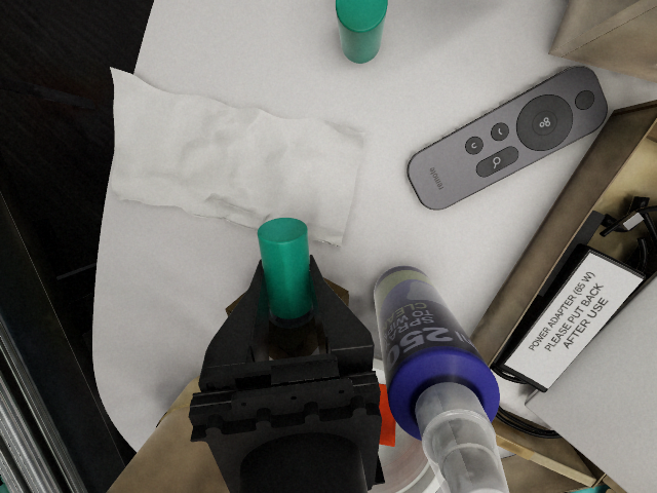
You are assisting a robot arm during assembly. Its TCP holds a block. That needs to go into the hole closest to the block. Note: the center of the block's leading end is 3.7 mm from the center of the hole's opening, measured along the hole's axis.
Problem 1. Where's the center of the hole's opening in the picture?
[291, 306]
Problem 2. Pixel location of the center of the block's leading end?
[291, 303]
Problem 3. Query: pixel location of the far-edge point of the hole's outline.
[288, 290]
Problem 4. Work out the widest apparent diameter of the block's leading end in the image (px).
43 px
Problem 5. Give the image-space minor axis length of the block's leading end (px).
30 px
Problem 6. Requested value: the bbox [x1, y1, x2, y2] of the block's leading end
[269, 289, 312, 319]
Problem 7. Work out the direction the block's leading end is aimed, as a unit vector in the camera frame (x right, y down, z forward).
[0.03, 0.83, 0.56]
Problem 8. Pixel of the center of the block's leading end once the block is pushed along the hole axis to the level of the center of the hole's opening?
[291, 307]
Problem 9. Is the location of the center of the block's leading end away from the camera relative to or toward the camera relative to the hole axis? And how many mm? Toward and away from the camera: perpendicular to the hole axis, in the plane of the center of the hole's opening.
Toward, 0.4 mm
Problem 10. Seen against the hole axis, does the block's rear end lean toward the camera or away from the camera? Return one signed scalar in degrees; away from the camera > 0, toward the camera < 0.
8
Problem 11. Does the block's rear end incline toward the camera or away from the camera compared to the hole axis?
Away
